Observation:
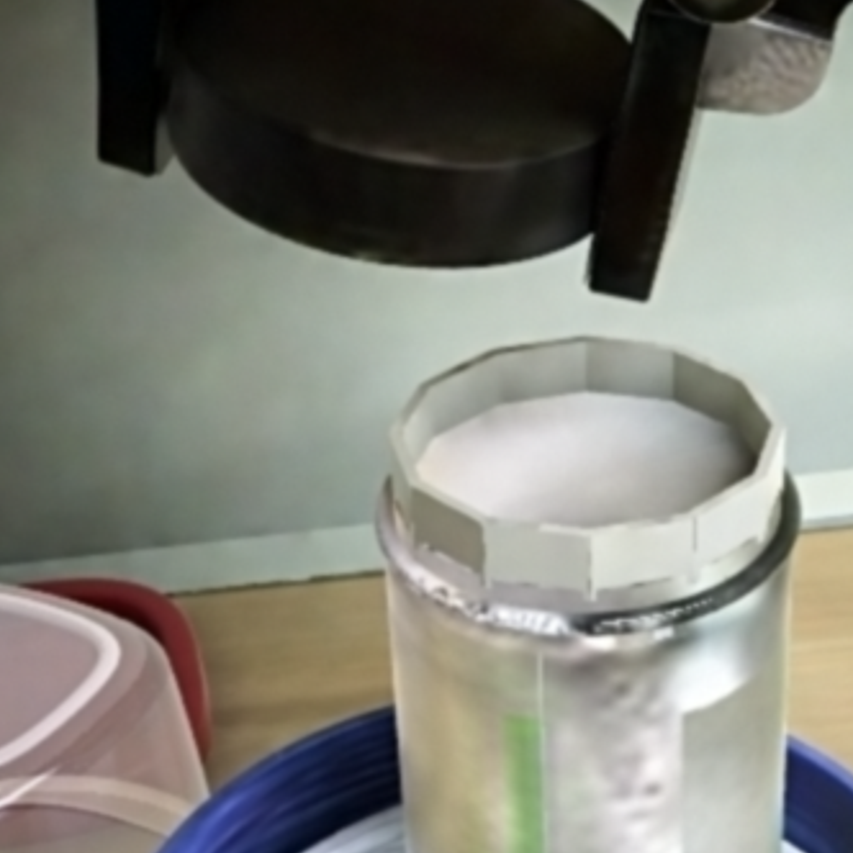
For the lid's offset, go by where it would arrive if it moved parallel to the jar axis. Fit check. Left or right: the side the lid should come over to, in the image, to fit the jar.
Right
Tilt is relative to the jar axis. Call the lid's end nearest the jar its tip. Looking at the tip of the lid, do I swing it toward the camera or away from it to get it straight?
Toward
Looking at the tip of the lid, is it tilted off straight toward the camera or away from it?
Away
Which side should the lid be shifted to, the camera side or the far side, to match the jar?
The camera side, 9.9 mm.
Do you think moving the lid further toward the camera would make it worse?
No
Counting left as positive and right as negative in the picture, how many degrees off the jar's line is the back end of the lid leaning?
-10°
